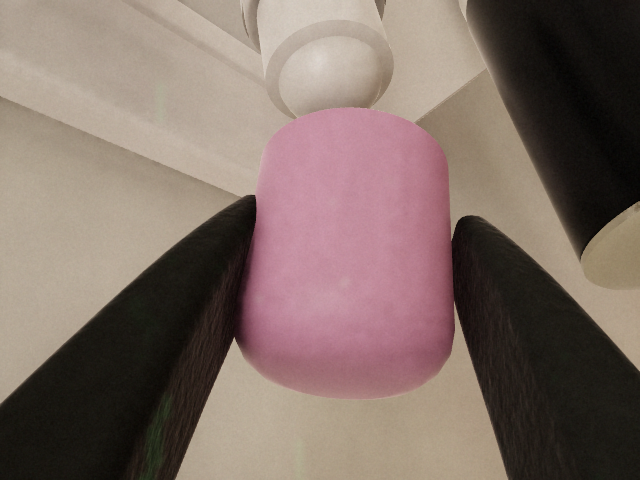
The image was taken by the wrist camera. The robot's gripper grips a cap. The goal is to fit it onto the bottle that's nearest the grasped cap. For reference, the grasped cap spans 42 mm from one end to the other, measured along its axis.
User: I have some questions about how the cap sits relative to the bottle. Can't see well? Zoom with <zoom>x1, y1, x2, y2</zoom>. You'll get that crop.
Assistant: <zoom>190, 0, 540, 350</zoom>
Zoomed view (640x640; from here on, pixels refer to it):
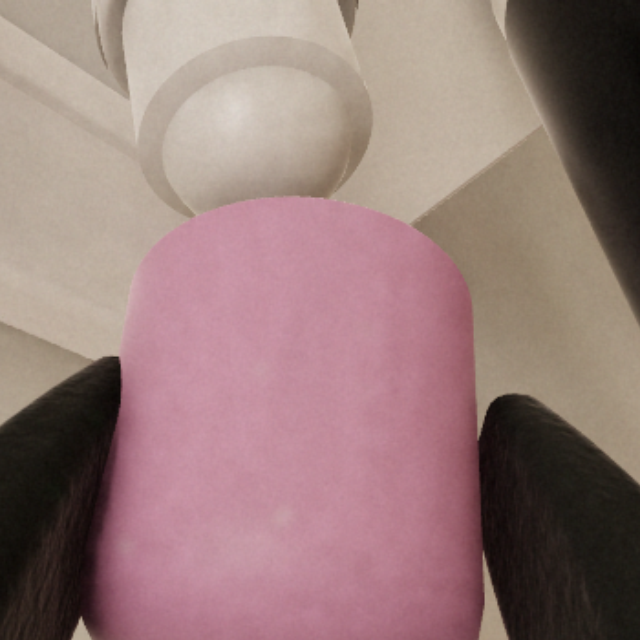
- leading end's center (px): (298, 320)
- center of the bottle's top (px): (270, 204)
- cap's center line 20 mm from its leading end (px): (287, 481)
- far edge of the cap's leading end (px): (318, 414)
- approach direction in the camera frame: [-0.15, -0.84, 0.53]
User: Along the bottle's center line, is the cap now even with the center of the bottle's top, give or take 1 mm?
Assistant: no
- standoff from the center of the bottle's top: 20 mm
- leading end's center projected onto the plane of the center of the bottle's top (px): (267, 188)
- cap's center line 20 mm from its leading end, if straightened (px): (335, 479)
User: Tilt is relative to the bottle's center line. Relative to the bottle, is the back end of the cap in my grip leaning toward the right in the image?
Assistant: No
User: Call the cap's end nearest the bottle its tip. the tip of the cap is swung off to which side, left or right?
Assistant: right
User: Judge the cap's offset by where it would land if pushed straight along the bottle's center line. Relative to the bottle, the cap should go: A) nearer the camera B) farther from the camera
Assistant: B
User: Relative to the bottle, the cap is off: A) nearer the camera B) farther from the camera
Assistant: A
